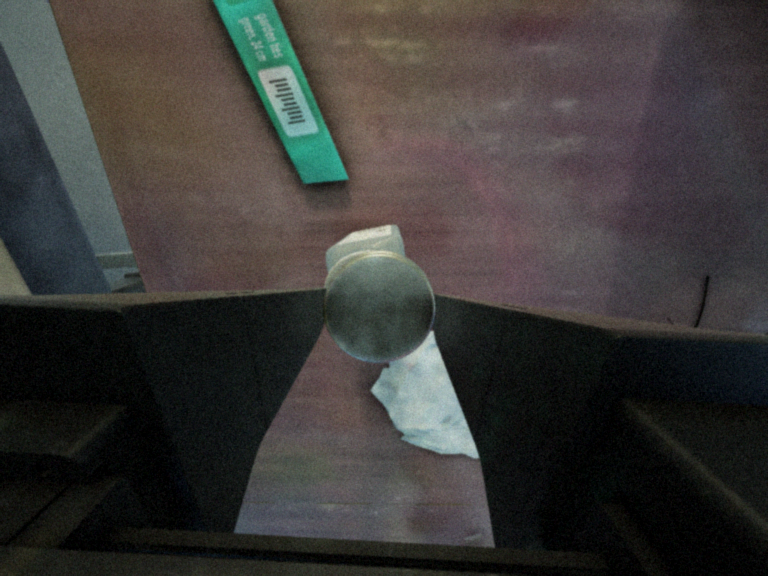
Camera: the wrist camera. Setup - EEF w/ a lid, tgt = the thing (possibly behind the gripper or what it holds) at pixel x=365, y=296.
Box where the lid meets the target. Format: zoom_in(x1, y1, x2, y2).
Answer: zoom_in(290, 220, 470, 400)
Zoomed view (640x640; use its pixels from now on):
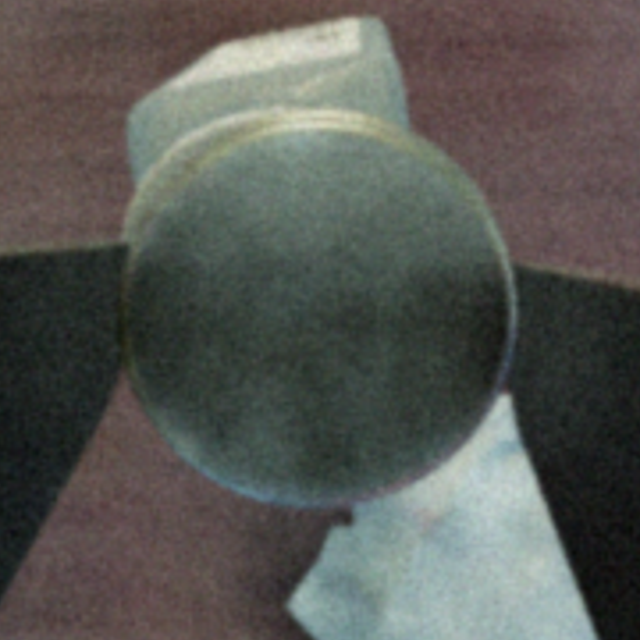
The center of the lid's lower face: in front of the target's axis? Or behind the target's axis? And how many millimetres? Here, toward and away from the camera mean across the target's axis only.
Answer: 1.3 mm in front
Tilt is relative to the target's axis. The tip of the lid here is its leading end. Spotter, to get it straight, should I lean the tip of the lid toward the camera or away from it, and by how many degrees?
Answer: Toward the camera, 8.8°
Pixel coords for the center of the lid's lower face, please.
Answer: (319, 299)
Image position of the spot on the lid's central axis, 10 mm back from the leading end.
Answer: (318, 321)
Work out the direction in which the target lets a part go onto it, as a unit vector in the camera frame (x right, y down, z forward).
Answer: [0.02, -0.31, 0.95]
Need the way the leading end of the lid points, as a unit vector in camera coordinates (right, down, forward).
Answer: [0.00, -0.17, 0.99]
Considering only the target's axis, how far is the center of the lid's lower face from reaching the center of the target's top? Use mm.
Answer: 9.2 mm
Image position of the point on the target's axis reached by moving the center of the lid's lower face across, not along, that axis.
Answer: (262, 299)
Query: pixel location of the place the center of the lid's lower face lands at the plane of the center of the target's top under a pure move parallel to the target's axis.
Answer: (322, 272)
